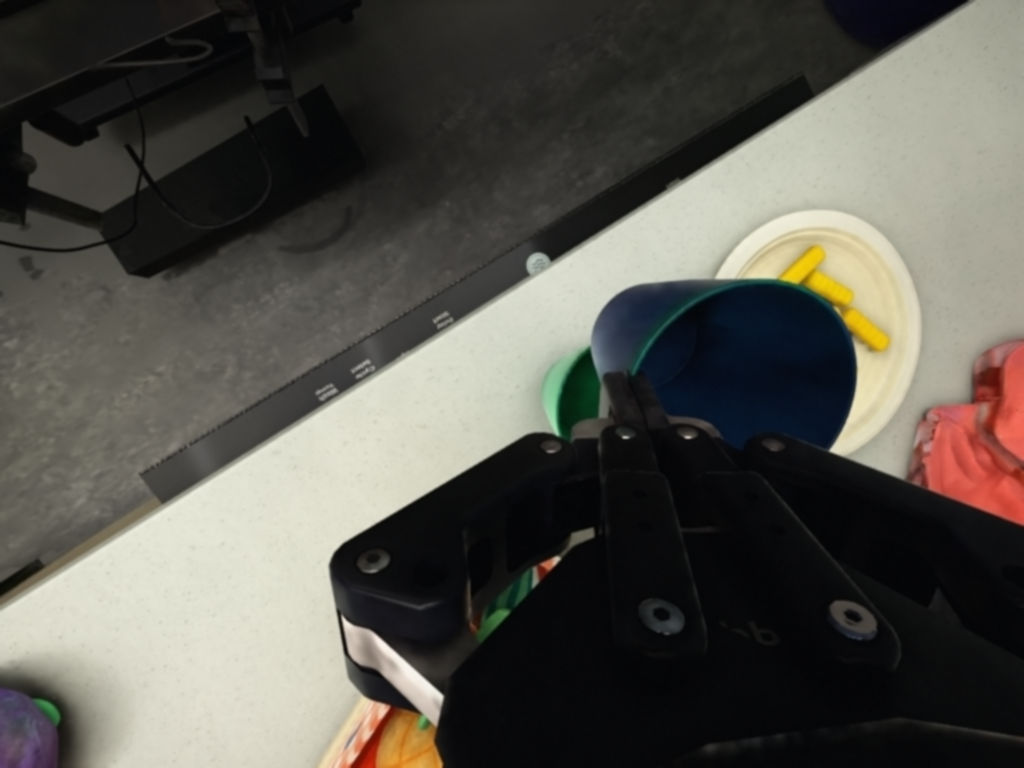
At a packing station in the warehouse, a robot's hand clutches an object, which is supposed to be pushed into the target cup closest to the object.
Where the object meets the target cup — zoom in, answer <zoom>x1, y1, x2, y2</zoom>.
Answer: <zoom>370, 110, 890, 630</zoom>
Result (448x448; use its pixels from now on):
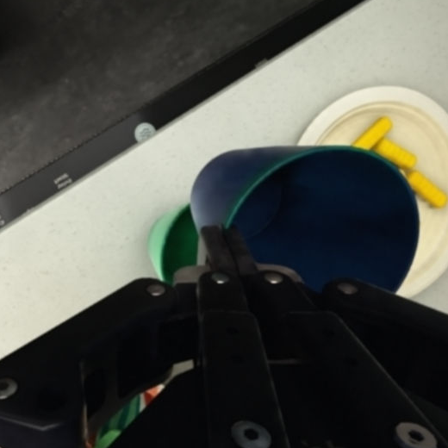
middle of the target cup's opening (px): (224, 258)
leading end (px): (236, 196)
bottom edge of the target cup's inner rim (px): (210, 320)
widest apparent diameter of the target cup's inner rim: 127 px
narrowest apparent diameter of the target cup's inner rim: 116 px
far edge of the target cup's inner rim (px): (280, 268)
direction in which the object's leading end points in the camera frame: [-0.14, -0.33, 0.93]
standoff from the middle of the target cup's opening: 23 mm

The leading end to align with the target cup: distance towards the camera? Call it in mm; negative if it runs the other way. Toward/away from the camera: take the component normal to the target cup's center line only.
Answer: -11

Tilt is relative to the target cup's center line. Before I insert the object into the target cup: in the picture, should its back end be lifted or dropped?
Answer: Lifted
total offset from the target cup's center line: 37 mm
